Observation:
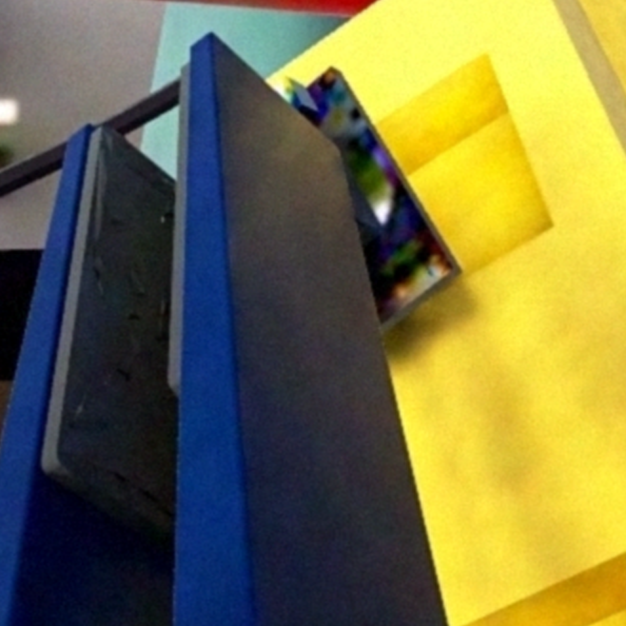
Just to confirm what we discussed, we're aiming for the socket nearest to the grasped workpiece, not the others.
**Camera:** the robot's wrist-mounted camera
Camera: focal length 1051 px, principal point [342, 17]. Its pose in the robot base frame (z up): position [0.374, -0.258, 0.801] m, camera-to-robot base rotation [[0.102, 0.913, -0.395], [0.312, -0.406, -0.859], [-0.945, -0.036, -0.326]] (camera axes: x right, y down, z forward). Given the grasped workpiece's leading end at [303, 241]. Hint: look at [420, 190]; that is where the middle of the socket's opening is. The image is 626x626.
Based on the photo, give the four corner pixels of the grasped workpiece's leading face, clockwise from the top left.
[170, 216], [341, 71], [463, 271], [261, 427]
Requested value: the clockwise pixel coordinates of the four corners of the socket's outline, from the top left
[316, 161], [486, 49], [554, 226], [348, 346]
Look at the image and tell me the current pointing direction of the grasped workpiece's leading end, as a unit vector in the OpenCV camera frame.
[0.51, 0.33, 0.79]
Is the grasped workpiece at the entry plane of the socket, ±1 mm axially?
No
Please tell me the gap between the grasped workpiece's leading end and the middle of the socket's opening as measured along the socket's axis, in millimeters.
17.7 mm
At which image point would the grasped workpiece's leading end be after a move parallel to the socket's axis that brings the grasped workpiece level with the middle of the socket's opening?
[373, 287]
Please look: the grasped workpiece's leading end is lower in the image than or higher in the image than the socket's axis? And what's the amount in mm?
Lower, 17.1 mm
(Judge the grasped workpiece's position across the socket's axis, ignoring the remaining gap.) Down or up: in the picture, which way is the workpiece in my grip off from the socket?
down
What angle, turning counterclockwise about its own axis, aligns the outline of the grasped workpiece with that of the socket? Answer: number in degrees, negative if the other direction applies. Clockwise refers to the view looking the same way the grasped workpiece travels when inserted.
-8
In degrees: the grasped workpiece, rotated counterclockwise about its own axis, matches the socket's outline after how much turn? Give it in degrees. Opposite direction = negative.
-8
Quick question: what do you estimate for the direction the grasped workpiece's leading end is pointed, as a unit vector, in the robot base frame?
[0.04, -0.66, -0.75]
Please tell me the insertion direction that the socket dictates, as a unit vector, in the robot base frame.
[0.33, -0.52, -0.79]
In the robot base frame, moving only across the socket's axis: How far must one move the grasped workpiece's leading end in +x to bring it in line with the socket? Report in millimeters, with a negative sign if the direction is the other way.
-14.6
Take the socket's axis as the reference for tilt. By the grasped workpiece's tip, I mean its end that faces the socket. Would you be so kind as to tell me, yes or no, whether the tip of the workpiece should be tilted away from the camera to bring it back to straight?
No
